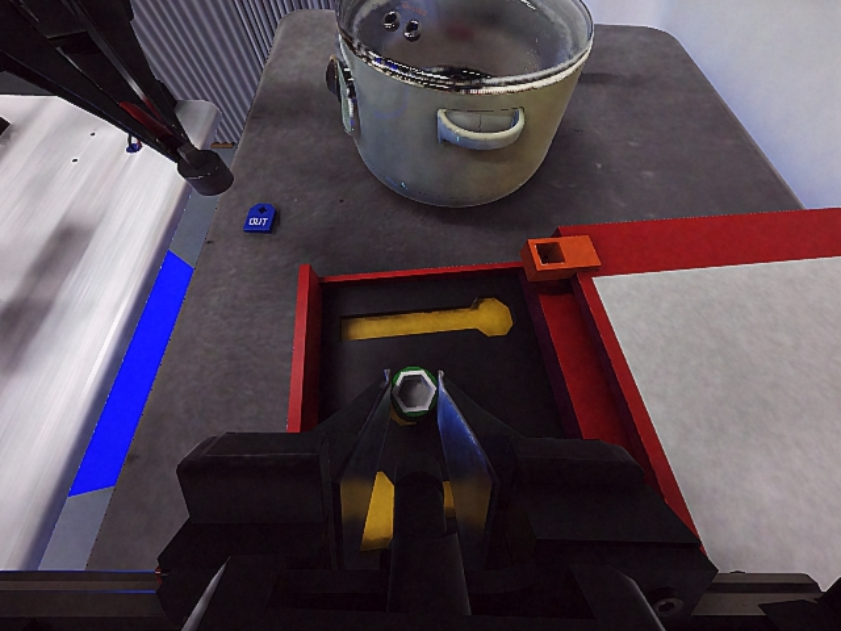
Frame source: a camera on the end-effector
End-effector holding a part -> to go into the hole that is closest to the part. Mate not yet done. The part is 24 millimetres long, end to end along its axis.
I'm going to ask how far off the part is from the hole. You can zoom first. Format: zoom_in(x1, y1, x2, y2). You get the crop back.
zoom_in(350, 340, 490, 480)
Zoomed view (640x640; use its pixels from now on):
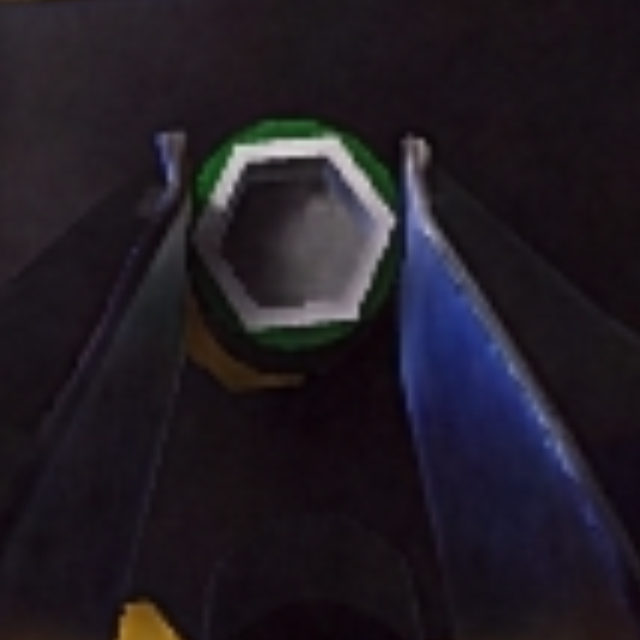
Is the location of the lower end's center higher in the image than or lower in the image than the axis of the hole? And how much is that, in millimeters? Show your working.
Lower end at (288, 272), hole at (263, 277)
Gap along the axis ≈ 6.8 mm
Pushed straight in, it lands at (288, 277)
Its miss has a component of 0.7 px down in the image
Scale that way ≈ 8.8 px/mm
Offset = 0.7 / 8.8 = 0.1 mm
Answer: lower, 0.1 mm
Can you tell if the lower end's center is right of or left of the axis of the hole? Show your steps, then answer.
Lower end at (288, 272), hole at (263, 277)
Gap along the axis ≈ 6.8 mm
Pushed straight in, it lands at (288, 277)
Its miss has a component of 25.0 px right
Scale that way ≈ 8.31 px/mm
Offset = 25.0 / 8.31 = 3.0 mm
Answer: right
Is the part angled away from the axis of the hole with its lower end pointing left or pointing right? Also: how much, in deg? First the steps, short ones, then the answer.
Lower end at (288, 272)
20 mm back along its center line: (292, 237)
If it were straight, that would be at (289, 255)
The difference has a component of 2.8 px right
At about 10.01 px/mm, that's 2.8 / 10.01 = 0.3 mm
Its top leans asin(0.3 / 20) = 1° that way, so its lower end points left
Answer: left, 1 degree
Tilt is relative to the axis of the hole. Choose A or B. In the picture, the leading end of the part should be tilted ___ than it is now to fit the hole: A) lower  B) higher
B
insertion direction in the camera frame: [-0.03, 0.38, 0.92]
